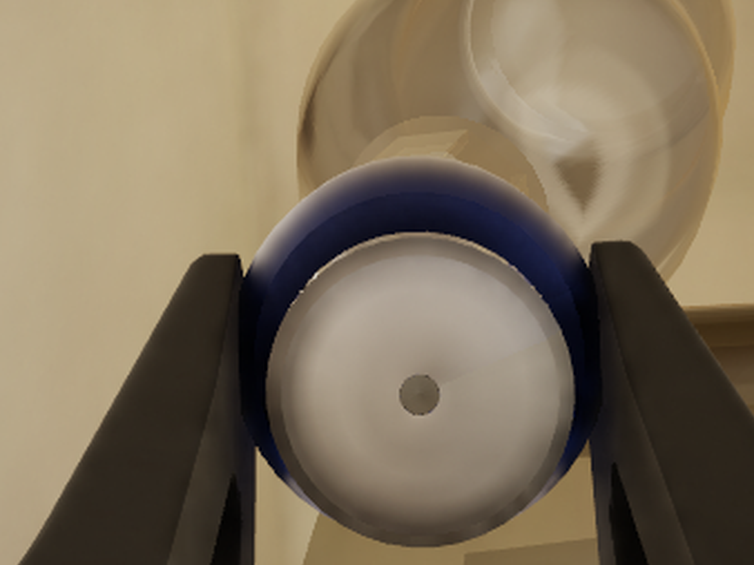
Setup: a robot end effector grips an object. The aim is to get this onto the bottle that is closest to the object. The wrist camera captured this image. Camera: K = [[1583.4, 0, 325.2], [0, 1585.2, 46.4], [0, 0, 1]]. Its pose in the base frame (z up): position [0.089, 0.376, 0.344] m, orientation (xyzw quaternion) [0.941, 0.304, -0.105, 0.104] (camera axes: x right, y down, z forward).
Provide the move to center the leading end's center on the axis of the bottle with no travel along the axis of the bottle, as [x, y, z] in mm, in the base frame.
[-3.8, -9.8, 0.0]

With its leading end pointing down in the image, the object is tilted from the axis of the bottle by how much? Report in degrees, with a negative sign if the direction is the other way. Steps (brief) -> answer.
Leading end at (417, 325)
30 mm back along its center line: (419, 394)
If it were straight, that would be at (314, 475)
The difference has a component of 84.2 px up in the image
At about 16.13 px/mm, that's 84.2 / 16.13 = 5.2 mm
Its back end leans asin(5.2 / 30) = 10° that way, so its leading end points down in the image
Answer: 10

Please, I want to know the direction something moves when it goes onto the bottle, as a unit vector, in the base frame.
[0.00, 0.00, -1.00]

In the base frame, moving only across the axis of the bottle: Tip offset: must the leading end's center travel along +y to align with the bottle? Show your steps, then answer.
Move right ≈ -8.7 mm, along [0.82, 0.57, 0.00]
Move down in the image ≈ 5.9 mm, along [0.57, -0.82, 0.00]
y: -8.7 × 0.57 + 5.9 × -0.82 = -9.8 mm
Answer: No

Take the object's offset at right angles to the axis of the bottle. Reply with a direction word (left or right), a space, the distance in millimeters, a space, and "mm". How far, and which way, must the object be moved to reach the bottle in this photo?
left 8.7 mm

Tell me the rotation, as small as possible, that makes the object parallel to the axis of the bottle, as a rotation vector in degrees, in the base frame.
[15, -4, 0]

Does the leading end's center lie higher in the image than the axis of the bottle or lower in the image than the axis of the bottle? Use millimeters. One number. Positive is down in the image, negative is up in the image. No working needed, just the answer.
-5.9

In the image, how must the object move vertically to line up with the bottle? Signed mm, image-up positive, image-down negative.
-5.9 mm

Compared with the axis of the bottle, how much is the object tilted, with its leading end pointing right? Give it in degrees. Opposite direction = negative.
-12

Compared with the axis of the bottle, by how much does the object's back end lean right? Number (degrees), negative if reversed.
12

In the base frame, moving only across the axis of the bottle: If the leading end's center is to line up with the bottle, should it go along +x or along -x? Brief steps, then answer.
Move right ≈ -8.7 mm, along [0.82, 0.57, 0.00]
Move down in the image ≈ 5.9 mm, along [0.57, -0.82, 0.00]
x: -8.7 × 0.82 + 5.9 × 0.57 = -3.8 mm
Answer: -x

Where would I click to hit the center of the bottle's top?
(423, 245)

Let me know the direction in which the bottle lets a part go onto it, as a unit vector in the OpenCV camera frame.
[0.26, -0.13, 0.96]

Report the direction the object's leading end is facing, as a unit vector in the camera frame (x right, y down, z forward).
[0.05, 0.04, 1.00]

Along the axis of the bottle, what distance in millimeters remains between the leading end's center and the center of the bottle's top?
45.2 mm

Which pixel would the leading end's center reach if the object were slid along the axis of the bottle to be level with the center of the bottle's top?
(505, 196)
